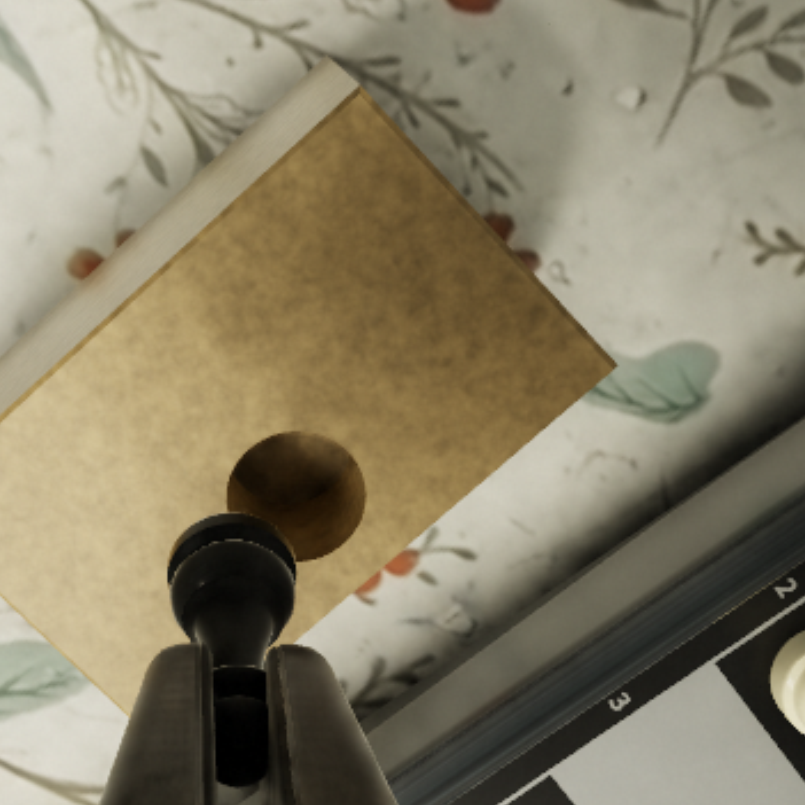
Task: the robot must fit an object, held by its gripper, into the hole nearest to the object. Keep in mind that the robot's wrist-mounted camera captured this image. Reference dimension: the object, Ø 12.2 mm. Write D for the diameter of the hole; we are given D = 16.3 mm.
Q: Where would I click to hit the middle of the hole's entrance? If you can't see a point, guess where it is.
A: (296, 497)

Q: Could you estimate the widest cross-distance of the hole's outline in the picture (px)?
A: 140 px

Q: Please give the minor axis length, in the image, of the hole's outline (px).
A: 130 px

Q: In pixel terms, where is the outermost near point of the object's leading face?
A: (225, 509)

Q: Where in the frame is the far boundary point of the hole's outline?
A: (302, 561)

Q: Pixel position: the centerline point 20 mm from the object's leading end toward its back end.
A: (237, 733)

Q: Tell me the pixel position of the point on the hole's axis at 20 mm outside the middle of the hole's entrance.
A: (311, 592)

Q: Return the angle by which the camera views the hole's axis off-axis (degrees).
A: 27°

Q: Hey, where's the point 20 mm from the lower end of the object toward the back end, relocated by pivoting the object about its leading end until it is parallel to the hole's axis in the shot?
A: (235, 697)

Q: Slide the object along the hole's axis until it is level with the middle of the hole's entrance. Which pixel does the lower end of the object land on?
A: (228, 460)

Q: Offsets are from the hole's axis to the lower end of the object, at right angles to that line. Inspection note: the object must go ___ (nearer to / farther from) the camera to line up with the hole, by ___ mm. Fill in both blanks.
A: Farther from, 5.3 mm

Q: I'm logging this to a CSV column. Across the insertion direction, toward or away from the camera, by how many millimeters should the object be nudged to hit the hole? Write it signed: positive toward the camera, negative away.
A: -5.3

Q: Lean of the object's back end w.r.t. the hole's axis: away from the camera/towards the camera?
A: Away

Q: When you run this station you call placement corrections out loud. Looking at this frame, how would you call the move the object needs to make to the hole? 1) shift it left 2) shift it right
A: 2

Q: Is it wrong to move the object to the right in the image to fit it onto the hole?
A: No

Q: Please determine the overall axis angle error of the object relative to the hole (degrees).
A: 10°
